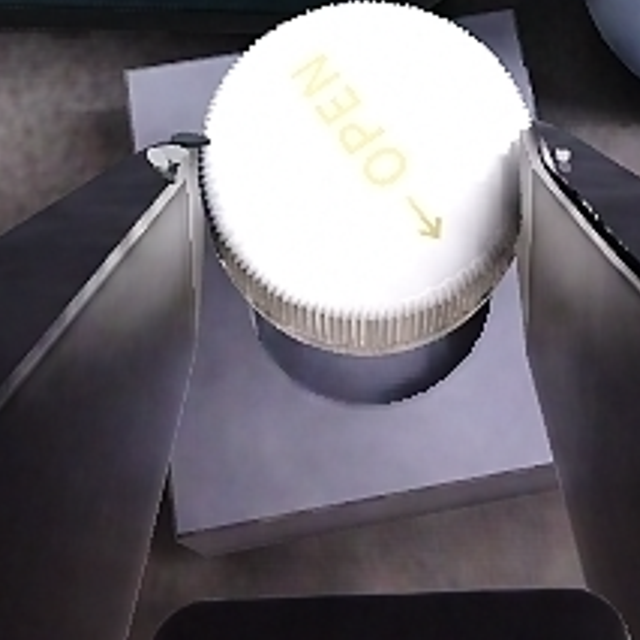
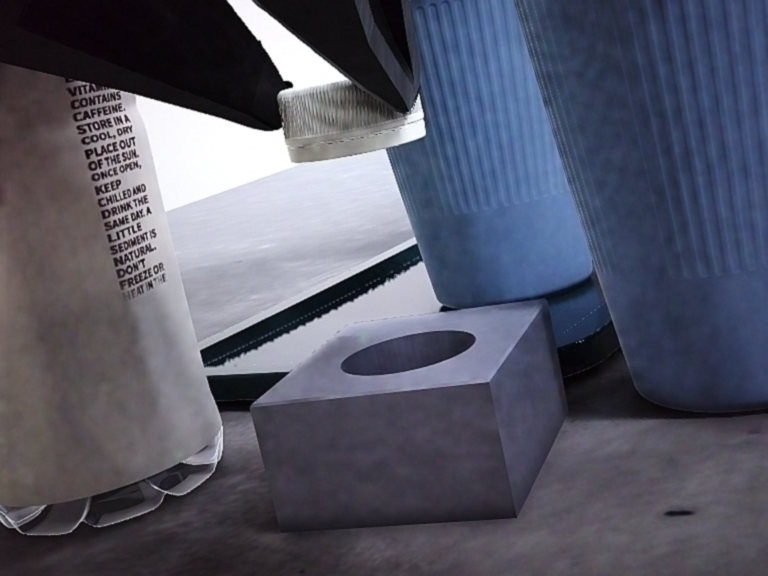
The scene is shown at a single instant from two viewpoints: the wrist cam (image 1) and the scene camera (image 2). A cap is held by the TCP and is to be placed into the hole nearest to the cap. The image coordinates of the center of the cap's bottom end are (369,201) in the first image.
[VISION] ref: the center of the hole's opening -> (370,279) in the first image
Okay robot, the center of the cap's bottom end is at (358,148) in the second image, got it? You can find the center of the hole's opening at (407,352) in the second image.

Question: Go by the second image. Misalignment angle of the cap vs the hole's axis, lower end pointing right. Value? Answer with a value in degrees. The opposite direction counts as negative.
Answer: -1

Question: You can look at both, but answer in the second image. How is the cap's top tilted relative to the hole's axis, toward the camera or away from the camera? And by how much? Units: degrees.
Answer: Toward, 1 degree

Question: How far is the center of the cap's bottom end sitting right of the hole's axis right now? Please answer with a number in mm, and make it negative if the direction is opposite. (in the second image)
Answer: -1

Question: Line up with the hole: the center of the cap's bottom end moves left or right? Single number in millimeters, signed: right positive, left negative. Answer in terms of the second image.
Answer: +1

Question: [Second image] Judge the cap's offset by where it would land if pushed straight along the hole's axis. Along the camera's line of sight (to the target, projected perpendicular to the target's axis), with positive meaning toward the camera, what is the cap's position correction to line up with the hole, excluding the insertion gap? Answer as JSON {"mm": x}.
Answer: {"mm": -4}

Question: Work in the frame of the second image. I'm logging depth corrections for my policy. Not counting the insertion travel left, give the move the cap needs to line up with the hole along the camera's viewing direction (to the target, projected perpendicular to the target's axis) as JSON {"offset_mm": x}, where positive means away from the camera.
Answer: {"offset_mm": 4}
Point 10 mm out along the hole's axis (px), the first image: (367,259)
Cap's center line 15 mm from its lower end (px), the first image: (367,151)
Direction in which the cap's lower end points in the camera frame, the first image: [-0.05, 0.38, 0.92]
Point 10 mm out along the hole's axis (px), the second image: (398,310)
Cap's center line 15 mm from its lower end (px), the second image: (344,79)
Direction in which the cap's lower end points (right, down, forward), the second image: [0.19, 0.96, 0.21]
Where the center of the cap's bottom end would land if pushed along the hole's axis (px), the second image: (404,357)
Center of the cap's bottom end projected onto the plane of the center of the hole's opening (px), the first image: (380,312)
